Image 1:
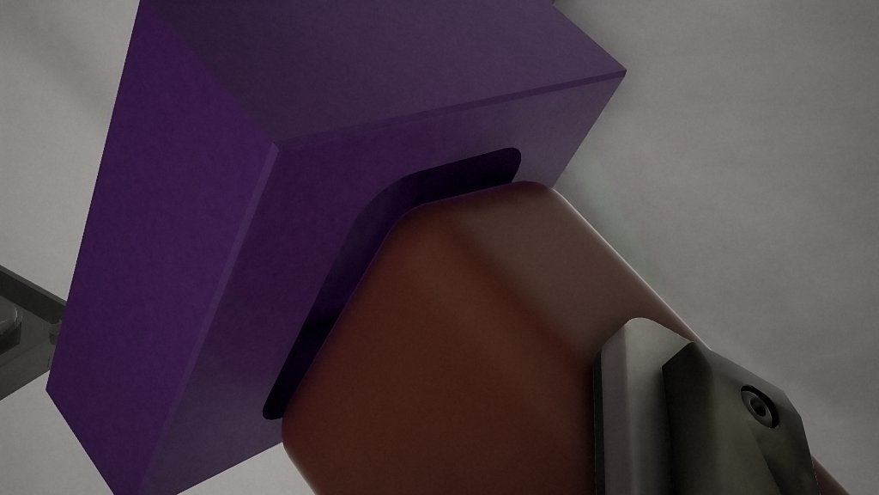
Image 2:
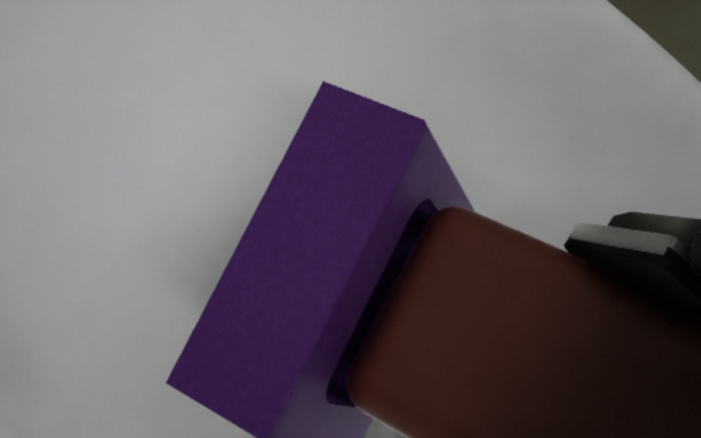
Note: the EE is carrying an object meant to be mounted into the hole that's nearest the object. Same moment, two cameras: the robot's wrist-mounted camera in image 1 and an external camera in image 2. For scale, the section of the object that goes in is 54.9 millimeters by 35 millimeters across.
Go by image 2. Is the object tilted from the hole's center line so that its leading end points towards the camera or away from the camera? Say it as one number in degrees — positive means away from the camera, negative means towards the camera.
1

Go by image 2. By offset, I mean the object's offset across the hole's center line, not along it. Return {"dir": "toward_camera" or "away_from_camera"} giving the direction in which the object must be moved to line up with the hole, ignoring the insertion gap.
{"dir": "away_from_camera"}

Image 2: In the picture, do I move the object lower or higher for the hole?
Move it lower in the picture.

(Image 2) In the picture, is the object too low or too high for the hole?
It's too high in the picture.

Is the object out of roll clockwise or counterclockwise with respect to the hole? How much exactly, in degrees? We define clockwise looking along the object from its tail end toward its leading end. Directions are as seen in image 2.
Clockwise, 3 degrees

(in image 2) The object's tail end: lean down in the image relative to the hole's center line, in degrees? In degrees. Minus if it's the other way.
1

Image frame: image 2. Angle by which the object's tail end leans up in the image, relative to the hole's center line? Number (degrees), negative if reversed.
-1
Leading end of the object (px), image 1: (394, 296)
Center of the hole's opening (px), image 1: (389, 290)
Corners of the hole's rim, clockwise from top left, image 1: (371, 184), (537, 139), (402, 361), (250, 433)
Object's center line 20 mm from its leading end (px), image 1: (474, 393)
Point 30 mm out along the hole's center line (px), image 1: (514, 432)
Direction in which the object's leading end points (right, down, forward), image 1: [-0.61, -0.70, 0.36]
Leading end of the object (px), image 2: (399, 303)
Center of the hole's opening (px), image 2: (390, 306)
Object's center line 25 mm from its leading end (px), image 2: (487, 348)
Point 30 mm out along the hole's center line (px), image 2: (497, 358)
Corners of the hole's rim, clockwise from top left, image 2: (423, 190), (450, 227), (361, 409), (318, 401)
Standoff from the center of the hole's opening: 2.2 mm
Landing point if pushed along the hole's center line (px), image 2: (391, 300)
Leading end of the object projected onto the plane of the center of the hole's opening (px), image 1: (385, 286)
